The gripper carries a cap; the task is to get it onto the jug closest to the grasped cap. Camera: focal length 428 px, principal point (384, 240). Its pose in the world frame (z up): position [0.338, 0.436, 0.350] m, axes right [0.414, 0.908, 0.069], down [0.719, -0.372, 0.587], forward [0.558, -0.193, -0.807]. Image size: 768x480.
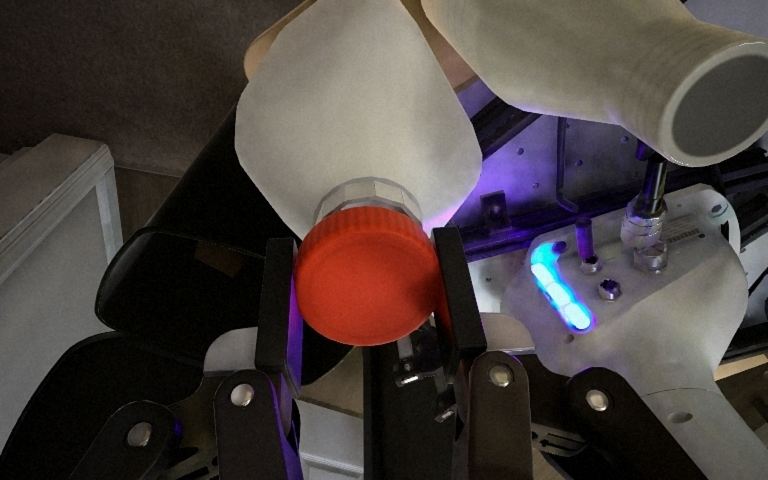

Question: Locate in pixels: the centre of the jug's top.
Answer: (370, 244)
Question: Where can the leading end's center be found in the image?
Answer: (366, 265)
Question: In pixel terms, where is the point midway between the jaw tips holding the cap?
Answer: (365, 251)
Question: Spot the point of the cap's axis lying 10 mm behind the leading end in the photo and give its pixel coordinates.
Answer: (367, 286)
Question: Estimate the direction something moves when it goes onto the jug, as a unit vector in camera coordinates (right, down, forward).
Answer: [-0.07, -0.59, 0.81]
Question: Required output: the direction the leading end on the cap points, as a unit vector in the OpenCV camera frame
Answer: [-0.08, -0.51, 0.86]
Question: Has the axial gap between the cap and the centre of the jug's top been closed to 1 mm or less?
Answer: no
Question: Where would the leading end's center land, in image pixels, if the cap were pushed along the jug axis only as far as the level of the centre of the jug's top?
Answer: (365, 244)
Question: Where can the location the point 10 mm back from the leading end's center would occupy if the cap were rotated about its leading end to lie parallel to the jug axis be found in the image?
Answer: (367, 289)
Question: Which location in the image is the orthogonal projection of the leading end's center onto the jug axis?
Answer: (371, 265)
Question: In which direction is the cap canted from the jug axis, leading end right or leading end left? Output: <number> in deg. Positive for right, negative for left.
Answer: -1
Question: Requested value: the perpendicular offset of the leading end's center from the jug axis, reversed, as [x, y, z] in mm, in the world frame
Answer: [0.7, 1.5, 0.0]
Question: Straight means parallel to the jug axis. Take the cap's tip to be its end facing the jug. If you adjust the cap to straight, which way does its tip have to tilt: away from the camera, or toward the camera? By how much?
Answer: Toward the camera, 5 degrees
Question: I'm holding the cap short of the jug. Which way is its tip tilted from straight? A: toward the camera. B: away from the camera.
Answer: B
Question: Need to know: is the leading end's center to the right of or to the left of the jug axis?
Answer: left
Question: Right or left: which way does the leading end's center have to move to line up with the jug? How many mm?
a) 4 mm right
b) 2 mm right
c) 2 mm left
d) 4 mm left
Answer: b
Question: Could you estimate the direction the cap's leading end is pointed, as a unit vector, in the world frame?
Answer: [0.08, -0.05, -1.00]
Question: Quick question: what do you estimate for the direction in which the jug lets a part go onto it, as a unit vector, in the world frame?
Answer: [0.00, 0.00, -1.00]
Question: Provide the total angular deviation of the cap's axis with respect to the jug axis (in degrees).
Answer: 5°
